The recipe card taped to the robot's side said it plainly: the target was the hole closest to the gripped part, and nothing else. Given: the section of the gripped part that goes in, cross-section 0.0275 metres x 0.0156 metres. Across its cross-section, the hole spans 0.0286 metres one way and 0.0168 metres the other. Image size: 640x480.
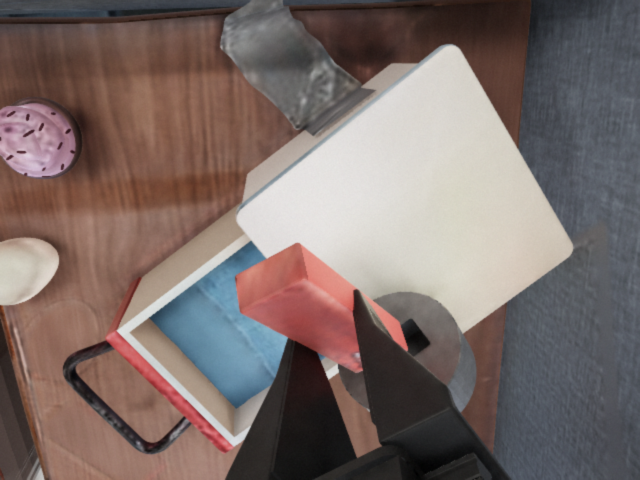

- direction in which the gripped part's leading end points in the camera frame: [0.51, 0.43, 0.75]
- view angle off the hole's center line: 28.8 deg
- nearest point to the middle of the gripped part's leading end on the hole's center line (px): x=391, y=343
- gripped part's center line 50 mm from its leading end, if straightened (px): x=332, y=298

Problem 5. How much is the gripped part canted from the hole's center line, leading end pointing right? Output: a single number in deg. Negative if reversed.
5.0

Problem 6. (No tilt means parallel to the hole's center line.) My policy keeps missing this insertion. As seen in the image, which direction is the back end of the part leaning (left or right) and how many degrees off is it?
Left, 5.0 degrees

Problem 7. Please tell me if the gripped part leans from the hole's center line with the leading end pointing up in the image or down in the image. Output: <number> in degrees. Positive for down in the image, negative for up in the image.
-5.4

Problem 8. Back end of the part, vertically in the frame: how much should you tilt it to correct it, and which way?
5.4°, up
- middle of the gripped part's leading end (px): x=377, y=347
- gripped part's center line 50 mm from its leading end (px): x=322, y=312

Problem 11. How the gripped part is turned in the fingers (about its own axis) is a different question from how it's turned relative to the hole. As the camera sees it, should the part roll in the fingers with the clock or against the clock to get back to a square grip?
against the clock

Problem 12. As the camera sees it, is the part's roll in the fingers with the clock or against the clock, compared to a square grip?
with the clock
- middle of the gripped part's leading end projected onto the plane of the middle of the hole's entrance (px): x=382, y=352

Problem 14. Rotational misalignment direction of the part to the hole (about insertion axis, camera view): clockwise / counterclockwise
clockwise

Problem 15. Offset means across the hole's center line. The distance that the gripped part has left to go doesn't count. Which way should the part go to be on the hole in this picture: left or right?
right

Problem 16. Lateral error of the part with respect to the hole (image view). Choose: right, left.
Left
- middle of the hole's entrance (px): x=395, y=348
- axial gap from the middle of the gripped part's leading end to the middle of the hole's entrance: 6.2 mm
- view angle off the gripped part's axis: 29.5 deg
